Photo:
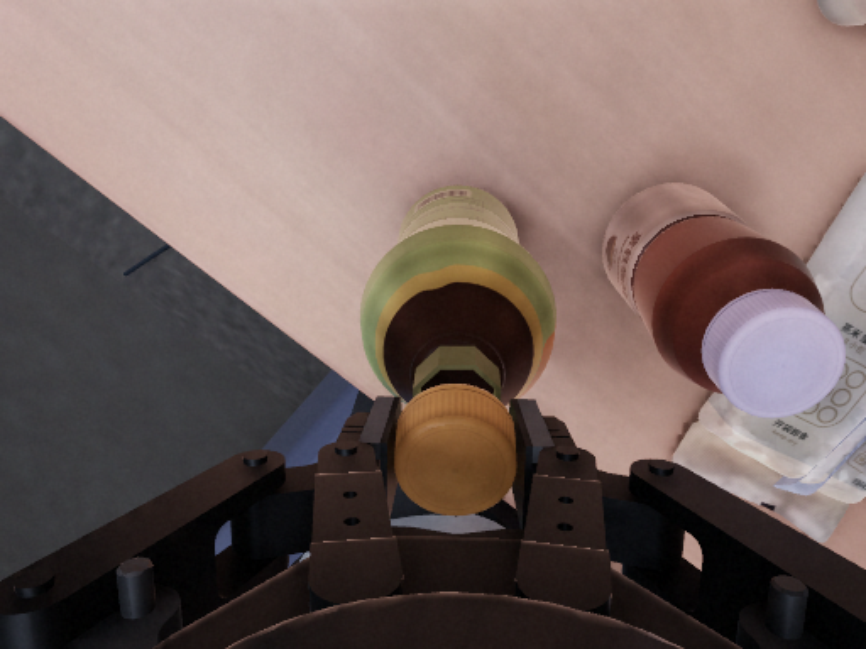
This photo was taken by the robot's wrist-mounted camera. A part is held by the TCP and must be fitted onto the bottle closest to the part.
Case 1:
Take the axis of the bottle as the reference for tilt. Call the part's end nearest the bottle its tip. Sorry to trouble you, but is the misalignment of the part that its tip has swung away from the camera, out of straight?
No

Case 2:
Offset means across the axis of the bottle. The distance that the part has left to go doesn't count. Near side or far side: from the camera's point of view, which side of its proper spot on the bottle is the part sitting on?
Far side

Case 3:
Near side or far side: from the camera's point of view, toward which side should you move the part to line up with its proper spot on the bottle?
Near side

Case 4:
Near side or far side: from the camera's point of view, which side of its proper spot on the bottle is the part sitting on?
Far side
